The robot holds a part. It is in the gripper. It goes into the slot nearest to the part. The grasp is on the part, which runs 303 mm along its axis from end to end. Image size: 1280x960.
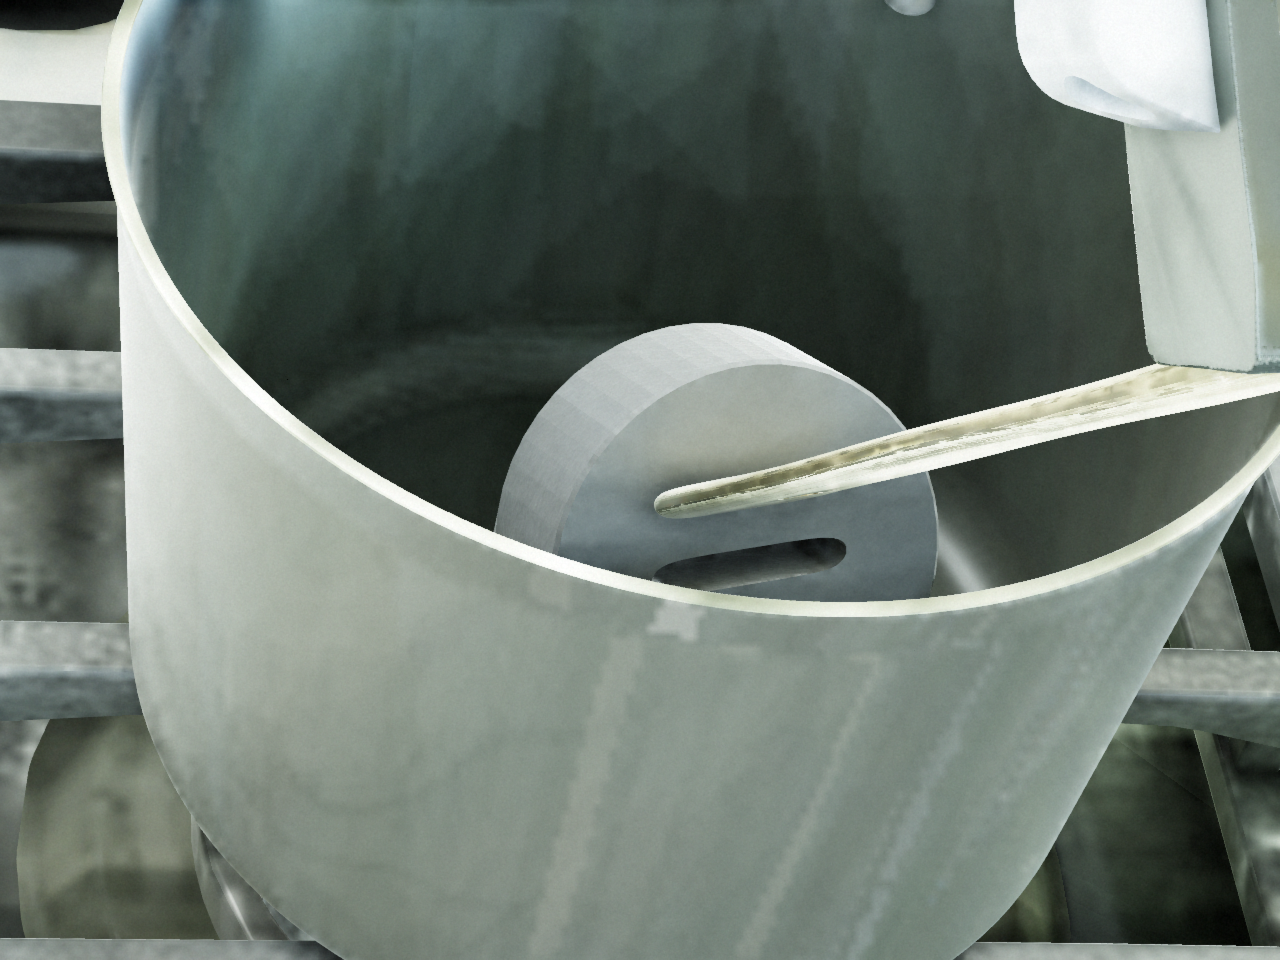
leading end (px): (742, 493)
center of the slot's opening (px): (749, 566)
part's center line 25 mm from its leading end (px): (814, 471)
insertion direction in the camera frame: [-0.37, -0.26, 0.89]
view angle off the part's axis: 23°
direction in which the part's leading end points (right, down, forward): [-0.35, 0.12, 0.93]
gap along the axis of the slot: 3.4 mm
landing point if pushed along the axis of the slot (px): (733, 487)
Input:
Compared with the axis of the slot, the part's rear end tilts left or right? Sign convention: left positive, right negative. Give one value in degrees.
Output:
0
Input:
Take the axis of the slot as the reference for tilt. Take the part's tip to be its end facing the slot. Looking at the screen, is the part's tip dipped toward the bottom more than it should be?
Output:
Yes
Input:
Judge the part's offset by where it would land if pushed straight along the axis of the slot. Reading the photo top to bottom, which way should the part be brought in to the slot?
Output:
Toward the bottom
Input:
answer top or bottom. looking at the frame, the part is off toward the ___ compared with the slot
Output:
top
